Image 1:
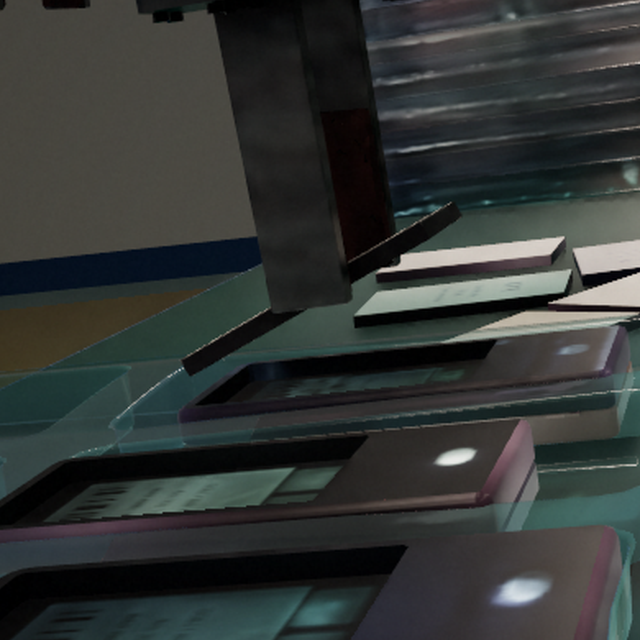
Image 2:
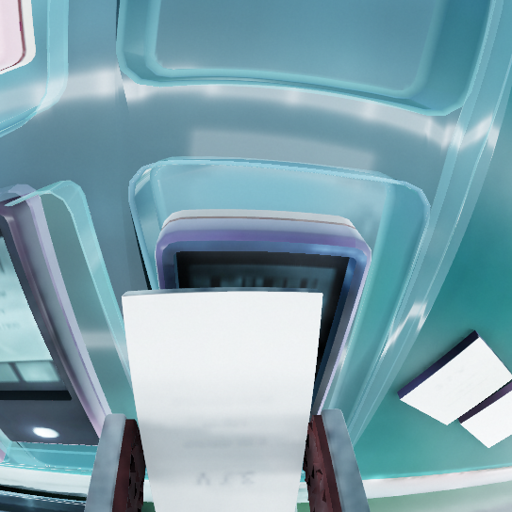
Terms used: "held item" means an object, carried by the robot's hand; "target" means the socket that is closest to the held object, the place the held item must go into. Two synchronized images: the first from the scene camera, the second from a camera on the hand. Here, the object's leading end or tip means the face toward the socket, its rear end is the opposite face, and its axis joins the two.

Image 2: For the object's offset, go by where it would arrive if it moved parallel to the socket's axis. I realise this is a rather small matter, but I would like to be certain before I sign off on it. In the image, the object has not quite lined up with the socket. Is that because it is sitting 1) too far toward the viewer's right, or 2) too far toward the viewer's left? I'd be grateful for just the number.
2

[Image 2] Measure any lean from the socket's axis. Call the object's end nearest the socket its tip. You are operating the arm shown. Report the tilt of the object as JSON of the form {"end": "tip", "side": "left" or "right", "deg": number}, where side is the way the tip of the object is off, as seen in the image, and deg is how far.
{"end": "tip", "side": "left", "deg": 3}

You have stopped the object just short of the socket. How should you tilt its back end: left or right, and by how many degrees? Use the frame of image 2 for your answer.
Left, 3°

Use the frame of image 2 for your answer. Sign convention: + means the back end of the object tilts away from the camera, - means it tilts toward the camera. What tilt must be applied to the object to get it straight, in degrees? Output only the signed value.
+23
